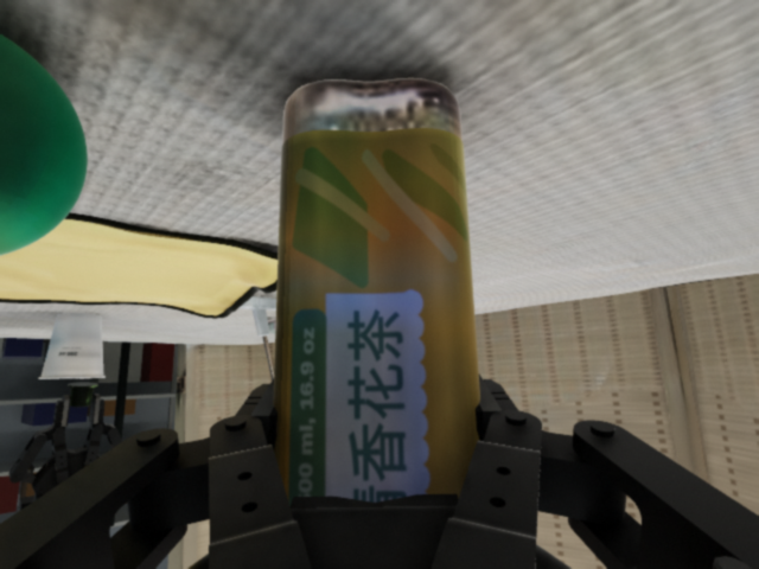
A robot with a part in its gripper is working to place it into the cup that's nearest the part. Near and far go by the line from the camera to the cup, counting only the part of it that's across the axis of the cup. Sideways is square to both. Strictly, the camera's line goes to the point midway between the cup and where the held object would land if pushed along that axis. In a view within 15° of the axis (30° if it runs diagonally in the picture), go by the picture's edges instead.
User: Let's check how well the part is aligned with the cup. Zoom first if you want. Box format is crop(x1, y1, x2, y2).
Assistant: crop(0, 340, 130, 470)
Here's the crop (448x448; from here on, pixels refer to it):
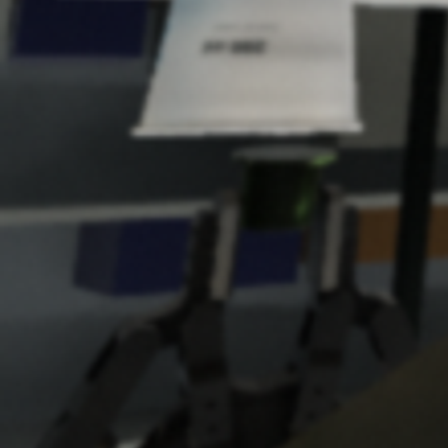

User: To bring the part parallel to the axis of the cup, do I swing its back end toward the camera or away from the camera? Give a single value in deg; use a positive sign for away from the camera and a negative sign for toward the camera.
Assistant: -10

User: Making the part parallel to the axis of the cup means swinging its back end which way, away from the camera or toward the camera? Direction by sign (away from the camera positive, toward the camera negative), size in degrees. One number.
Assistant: -10

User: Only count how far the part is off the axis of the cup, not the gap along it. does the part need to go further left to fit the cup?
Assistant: yes

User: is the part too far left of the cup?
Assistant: no
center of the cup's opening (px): [251, 131]
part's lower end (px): [285, 152]
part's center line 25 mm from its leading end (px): [276, 217]
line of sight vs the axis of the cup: 89 degrees
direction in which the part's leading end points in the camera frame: [0.08, -0.99, 0.07]
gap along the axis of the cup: 8.4 mm
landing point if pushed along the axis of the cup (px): [287, 130]
